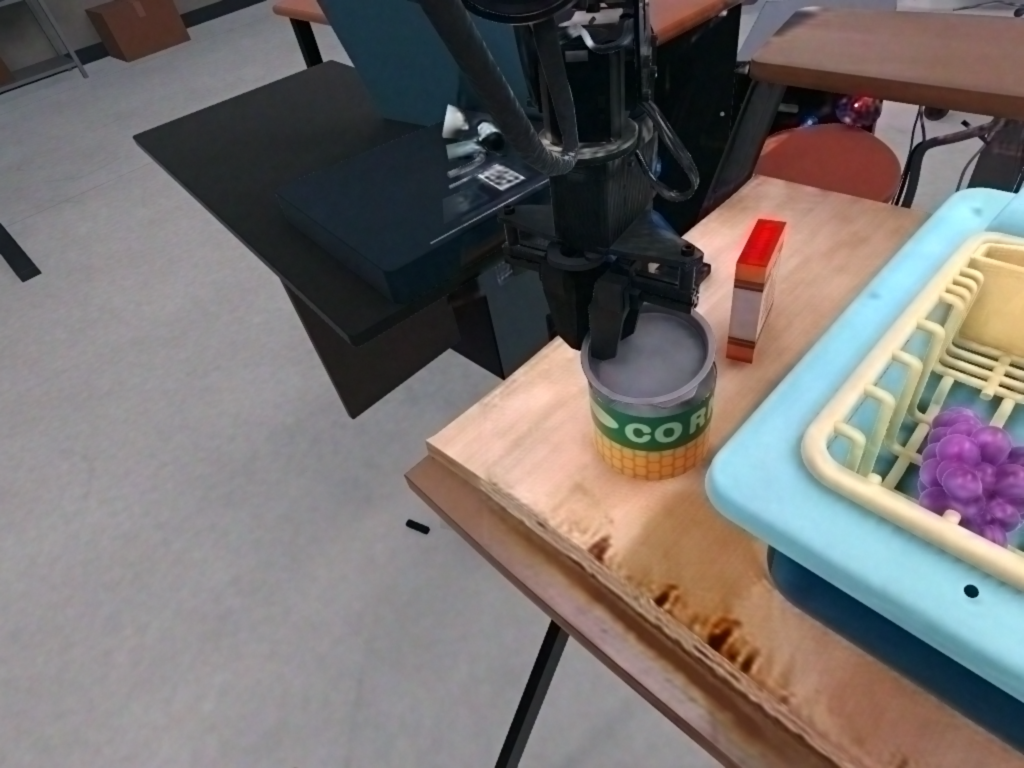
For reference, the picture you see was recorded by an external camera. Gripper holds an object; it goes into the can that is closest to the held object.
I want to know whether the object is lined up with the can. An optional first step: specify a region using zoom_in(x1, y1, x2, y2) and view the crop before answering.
zoom_in(520, 260, 740, 480)
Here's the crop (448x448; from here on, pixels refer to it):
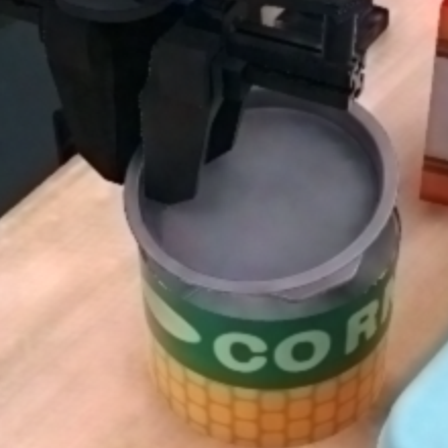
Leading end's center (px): (259, 200)
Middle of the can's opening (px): (265, 229)
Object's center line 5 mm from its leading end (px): (257, 188)
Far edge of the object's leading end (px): (258, 111)
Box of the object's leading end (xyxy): [144, 112, 379, 298]
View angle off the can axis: 46°
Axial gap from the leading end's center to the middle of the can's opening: 11.9 mm
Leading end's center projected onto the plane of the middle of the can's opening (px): (259, 234)

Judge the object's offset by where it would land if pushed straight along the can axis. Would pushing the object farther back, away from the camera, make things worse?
No

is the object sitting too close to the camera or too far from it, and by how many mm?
too close to the camera, 1.9 mm

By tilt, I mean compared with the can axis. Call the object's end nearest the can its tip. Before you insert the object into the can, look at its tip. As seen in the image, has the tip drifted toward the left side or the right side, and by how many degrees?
The right side, 4 degrees

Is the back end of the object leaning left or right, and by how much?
Left, 4°

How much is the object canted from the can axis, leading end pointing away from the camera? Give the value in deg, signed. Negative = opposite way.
10

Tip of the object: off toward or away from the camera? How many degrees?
Away, 10°
